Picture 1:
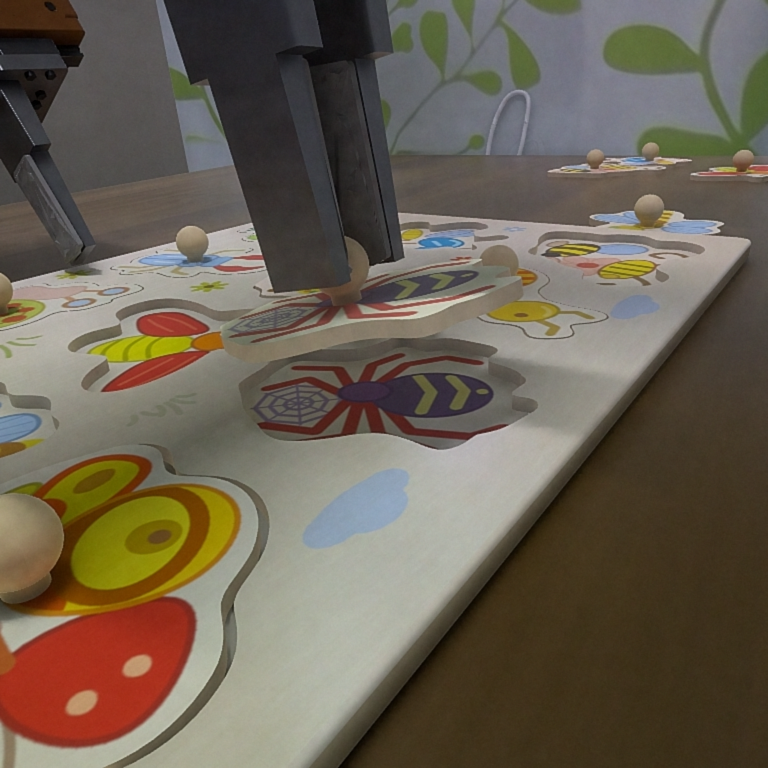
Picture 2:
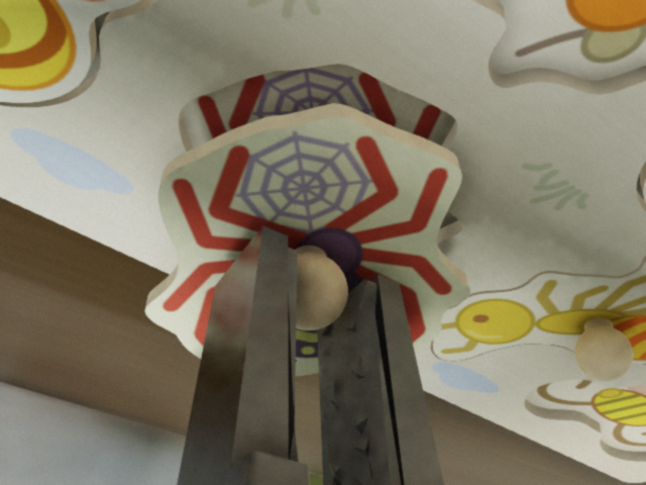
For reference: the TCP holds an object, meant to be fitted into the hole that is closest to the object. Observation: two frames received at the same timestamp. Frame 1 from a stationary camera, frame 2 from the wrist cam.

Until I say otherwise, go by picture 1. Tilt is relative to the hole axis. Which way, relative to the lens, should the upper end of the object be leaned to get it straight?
Toward the lens

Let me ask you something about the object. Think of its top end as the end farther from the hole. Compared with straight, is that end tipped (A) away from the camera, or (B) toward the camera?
A

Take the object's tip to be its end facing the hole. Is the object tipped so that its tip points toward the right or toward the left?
Its tip points toward the right.

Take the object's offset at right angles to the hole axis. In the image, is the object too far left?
Yes
